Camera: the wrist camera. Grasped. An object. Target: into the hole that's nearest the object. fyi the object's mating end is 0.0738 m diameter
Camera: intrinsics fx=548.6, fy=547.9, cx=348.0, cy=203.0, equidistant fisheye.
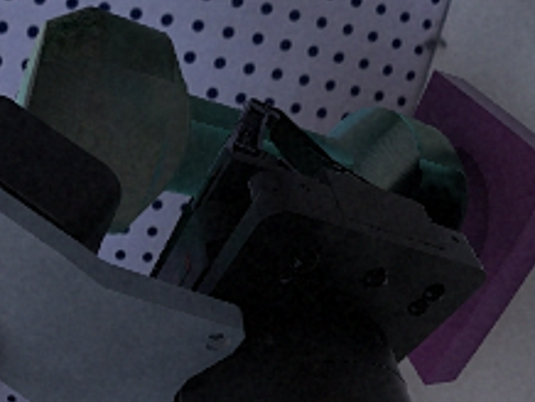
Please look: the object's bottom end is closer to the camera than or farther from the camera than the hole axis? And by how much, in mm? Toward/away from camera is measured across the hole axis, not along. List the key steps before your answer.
Leading end at [416, 202], hole at [434, 217]
Gap along the axis ≈ 12.9 mm
Pushed straight in, it lands at [436, 205]
Its miss has a component of 0.4 px closer to the camera
Scale that way ≈ 1.26 px/mm
Offset = 0.4 / 1.26 = 0.3 mm
Final answer: closer, 0.3 mm

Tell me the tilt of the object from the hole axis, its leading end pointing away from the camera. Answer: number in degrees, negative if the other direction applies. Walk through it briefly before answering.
Leading end at [416, 202]
50 mm back along its center line: [340, 183]
If it were straight, that would be at [329, 192]
The difference has a component of 8.7 px closer to the camera
At about 1.12 px/mm, that's 8.7 / 1.12 = 7.8 mm
Its back end leans asin(7.8 / 50) = 9° that way, so its leading end points farther from the camera
Final answer: 9

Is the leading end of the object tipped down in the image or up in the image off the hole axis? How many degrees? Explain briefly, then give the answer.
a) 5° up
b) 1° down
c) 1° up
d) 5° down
Leading end at [416, 202]
50 mm back along its center line: [340, 183]
If it were straight, that would be at [329, 192]
The difference has a component of 9.6 px up in the image
At about 2.27 px/mm, that's 9.6 / 2.27 = 4.2 mm
Its back end leans asin(4.2 / 50) = 5° that way, so its leading end points down in the image
Final answer: d
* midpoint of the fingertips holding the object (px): [236, 149]
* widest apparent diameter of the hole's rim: 153 px
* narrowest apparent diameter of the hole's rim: 99 px
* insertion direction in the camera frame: [0.85, 0.10, 0.52]
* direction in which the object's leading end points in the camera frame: [0.75, 0.17, 0.64]
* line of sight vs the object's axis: 43°
